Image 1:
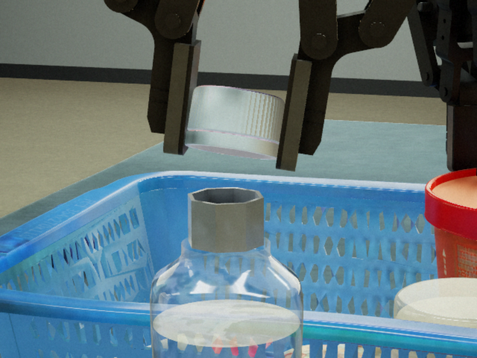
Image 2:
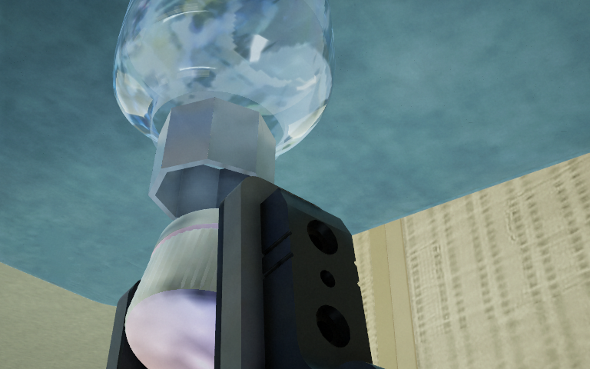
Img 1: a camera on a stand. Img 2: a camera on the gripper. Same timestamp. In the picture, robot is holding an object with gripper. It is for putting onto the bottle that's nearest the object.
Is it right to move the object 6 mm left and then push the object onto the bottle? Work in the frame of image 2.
Not yet. Swing the object's back end 10° right and 15° farther from the camera, pivoting on its leading end. Then make that move, and slide it straight on.
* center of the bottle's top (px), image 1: (225, 195)
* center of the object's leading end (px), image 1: (231, 152)
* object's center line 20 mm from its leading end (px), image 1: (240, 94)
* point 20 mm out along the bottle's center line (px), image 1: (224, 138)
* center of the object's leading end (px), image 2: (233, 268)
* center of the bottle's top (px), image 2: (211, 197)
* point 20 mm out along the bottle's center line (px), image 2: (201, 281)
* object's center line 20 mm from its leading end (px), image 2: (208, 349)
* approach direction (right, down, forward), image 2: [0.01, -0.81, 0.59]
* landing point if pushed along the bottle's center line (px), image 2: (239, 201)
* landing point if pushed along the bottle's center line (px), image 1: (231, 199)
